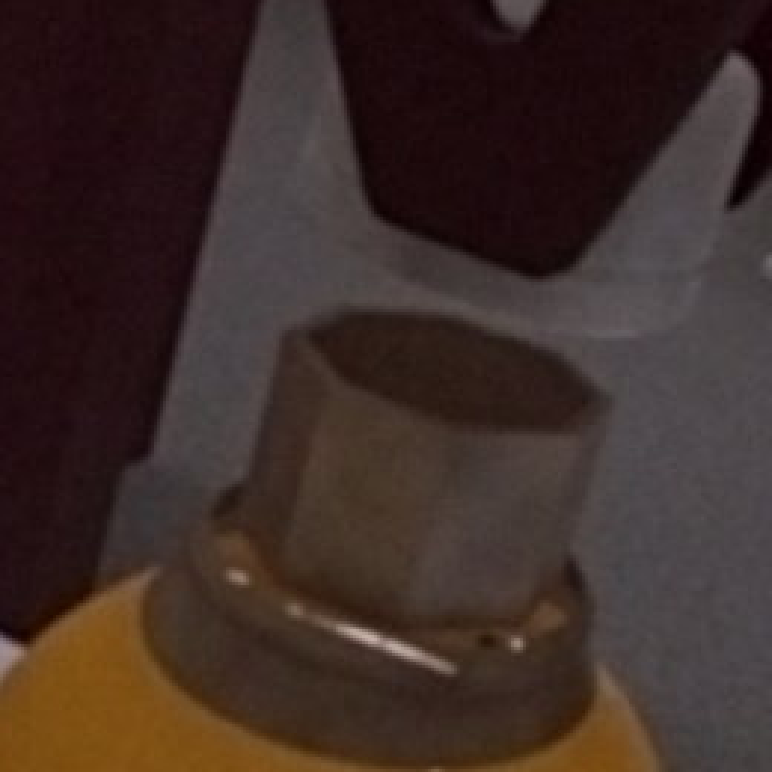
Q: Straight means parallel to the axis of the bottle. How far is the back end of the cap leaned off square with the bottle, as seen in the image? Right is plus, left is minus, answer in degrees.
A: 2°
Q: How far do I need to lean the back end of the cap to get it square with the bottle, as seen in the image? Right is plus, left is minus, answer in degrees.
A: -2°
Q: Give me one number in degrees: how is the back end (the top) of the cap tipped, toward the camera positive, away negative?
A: +3°
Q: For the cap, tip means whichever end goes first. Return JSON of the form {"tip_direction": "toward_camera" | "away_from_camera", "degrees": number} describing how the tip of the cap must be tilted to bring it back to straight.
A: {"tip_direction": "toward_camera", "degrees": 3}
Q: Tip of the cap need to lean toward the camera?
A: Yes
